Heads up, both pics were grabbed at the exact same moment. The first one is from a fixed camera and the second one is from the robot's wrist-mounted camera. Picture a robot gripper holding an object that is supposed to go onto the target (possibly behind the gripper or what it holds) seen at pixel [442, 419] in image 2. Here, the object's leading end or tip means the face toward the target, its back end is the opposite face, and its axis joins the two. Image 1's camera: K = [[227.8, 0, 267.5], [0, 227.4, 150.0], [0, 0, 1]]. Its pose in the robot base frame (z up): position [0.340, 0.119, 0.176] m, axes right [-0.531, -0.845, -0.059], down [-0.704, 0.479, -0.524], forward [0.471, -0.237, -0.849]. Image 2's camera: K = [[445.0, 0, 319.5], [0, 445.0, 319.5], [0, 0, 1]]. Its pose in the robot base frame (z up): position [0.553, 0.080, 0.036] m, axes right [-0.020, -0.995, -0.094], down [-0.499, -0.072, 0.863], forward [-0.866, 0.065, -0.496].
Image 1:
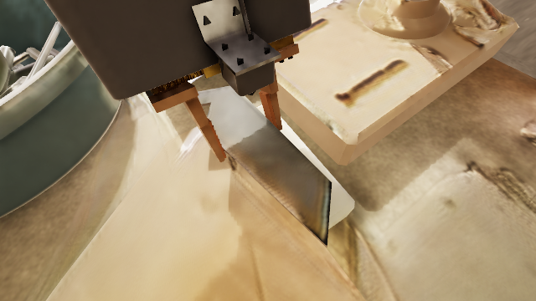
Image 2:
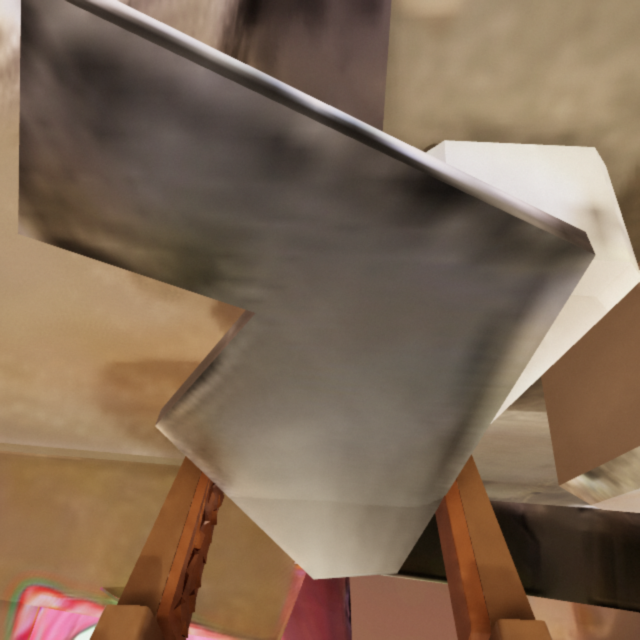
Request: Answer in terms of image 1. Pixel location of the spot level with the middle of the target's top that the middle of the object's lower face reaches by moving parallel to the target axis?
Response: (252, 157)
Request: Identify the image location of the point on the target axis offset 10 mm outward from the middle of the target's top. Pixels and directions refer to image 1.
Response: (291, 146)
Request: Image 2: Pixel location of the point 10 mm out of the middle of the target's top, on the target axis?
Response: (444, 455)
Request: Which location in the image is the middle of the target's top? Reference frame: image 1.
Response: (291, 152)
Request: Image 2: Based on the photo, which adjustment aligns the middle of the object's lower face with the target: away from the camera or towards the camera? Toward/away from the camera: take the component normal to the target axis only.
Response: away
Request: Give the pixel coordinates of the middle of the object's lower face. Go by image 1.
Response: (249, 142)
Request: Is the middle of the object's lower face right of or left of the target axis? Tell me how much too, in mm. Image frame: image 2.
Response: left, 31.4 mm
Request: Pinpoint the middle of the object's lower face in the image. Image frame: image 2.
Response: (317, 494)
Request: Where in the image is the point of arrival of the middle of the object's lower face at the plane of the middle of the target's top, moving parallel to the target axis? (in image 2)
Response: (327, 391)
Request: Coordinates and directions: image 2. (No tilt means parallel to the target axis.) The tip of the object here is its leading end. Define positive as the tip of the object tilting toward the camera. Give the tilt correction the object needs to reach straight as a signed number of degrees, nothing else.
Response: 9
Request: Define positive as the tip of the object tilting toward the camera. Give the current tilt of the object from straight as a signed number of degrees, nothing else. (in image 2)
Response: -9
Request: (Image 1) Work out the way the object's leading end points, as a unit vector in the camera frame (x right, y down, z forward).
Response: [0.13, 0.63, 0.77]
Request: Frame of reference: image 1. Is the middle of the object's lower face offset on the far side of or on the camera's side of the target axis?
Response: camera's side
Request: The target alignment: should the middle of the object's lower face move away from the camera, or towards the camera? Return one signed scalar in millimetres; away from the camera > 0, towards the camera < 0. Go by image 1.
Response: +2.7
